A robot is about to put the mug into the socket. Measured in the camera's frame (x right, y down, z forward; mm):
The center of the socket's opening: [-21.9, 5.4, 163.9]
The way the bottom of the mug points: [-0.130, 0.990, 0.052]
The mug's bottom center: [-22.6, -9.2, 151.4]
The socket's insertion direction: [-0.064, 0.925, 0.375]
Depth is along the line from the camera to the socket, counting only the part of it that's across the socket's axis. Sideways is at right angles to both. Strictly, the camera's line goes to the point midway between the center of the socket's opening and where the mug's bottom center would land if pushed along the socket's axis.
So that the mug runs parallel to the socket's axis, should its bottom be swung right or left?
right

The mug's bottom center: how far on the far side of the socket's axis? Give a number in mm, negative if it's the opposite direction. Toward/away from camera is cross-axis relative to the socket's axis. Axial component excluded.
-6

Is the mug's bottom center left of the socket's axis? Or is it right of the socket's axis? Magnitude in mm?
left, 3 mm

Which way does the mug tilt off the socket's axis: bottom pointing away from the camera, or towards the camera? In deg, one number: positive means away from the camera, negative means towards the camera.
-18.3
